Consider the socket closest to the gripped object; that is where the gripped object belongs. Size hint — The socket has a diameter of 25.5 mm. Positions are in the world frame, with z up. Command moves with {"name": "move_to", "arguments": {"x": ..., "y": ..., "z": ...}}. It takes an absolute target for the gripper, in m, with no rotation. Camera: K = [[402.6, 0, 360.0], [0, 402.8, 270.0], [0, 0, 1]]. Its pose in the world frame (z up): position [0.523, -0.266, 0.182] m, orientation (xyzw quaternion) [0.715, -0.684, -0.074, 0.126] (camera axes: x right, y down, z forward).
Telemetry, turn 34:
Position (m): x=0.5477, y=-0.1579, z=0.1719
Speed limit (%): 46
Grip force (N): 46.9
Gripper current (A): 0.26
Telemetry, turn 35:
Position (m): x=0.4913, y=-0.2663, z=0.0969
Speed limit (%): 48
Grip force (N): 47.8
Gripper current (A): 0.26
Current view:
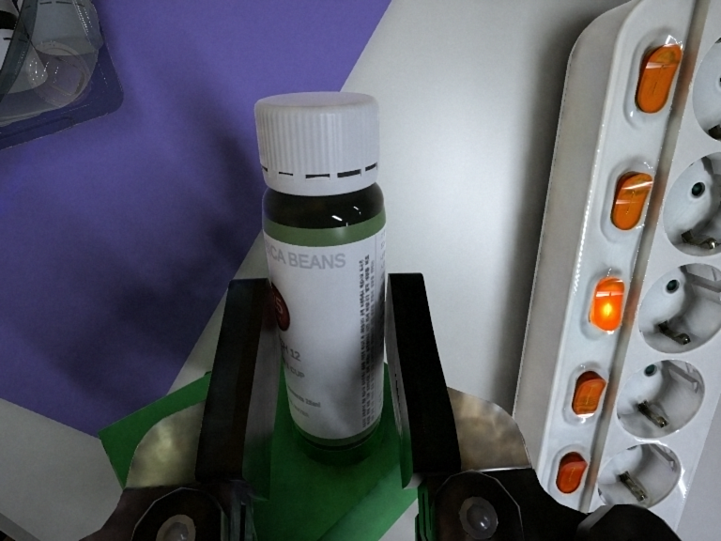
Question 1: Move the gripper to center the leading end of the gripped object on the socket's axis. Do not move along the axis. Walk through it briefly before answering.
Now at x=0.4913, y=-0.2663, z=0.0969
Move by x=0.0005, y=-0.0004, z=-0.0017
x: 0.4913 + 0.0005 = 0.4918
y: -0.2663 - 0.0004 = -0.2667
z: 0.0969 - 0.0017 = 0.0952
So: {"name": "move_to", "arguments": {"x": 0.4918, "y": -0.2667, "z": 0.0952}}

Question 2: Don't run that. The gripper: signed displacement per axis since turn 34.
x=-0.0564, y=-0.1084, z=-0.0750
